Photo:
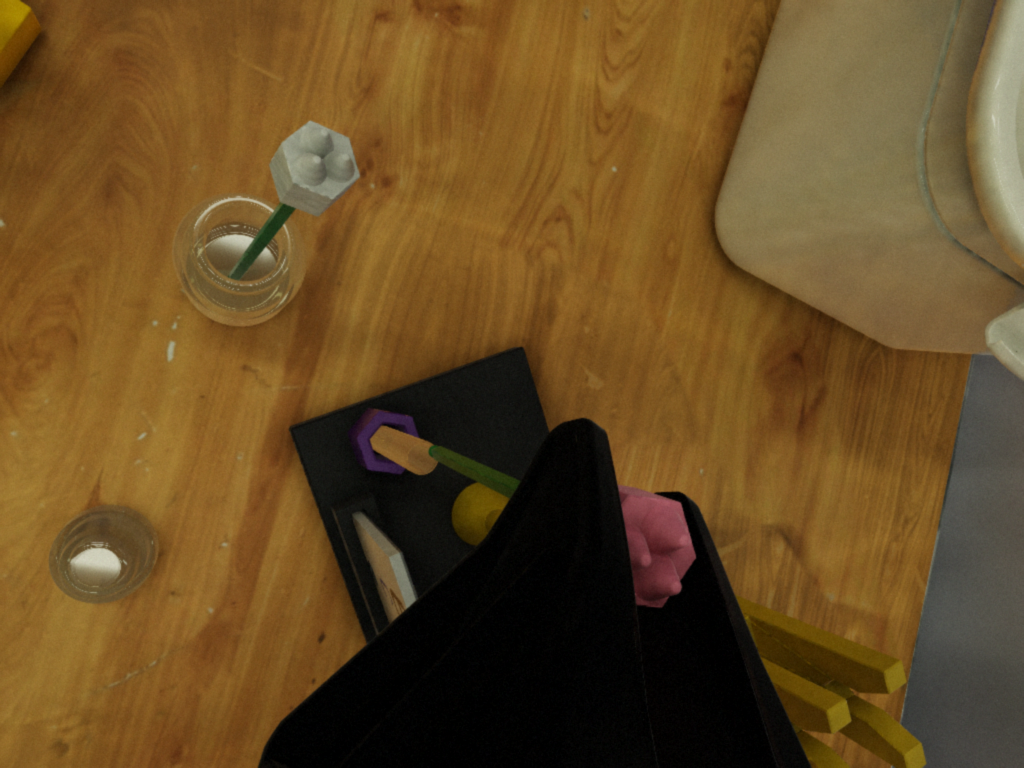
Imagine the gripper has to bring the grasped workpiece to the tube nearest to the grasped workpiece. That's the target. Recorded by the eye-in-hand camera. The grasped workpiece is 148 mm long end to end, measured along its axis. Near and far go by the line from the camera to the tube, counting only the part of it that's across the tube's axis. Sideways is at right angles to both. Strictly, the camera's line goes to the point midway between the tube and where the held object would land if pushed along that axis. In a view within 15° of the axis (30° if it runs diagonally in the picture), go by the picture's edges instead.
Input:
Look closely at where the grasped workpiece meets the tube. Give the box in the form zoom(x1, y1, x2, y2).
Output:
zoom(380, 390, 480, 490)
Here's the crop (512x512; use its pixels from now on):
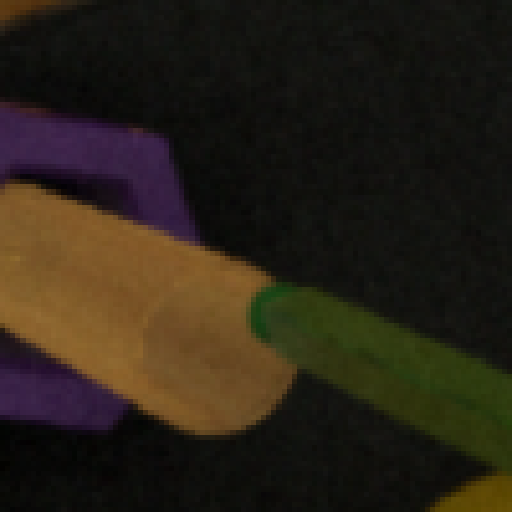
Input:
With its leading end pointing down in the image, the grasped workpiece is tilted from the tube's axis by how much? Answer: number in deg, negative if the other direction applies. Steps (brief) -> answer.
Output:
Leading end at [271, 310]
30 mm back along its center line: [397, 370]
If it were straight, that would be at [403, 363]
The difference has a component of 8.9 px down in the image
At about 16.01 px/mm, that's 8.9 / 16.01 = 0.6 mm
Its tail end leans asin(0.6 / 30) = 1° that way, so its leading end points up in the image
Answer: -1
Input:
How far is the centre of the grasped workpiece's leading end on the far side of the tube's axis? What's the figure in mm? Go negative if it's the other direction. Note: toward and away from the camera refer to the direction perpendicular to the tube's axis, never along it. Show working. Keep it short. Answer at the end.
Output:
Leading end at [271, 310], tube at [215, 347]
Gap along the axis ≈ 3.6 mm
Pushed straight in, it lands at [257, 305]
Its miss has a component of 21.5 px farther from the camera
Scale that way ≈ 13.41 px/mm
Offset = 21.5 / 13.41 = 1.6 mm
Answer: +1.6
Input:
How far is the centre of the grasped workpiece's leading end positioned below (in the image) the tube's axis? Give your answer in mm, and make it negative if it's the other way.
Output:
-3.9
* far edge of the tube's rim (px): [281, 374]
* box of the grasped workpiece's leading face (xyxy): [242, 280, 300, 340]
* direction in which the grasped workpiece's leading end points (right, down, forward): [-0.37, -0.04, 0.93]
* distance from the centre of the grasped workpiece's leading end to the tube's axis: 4.2 mm
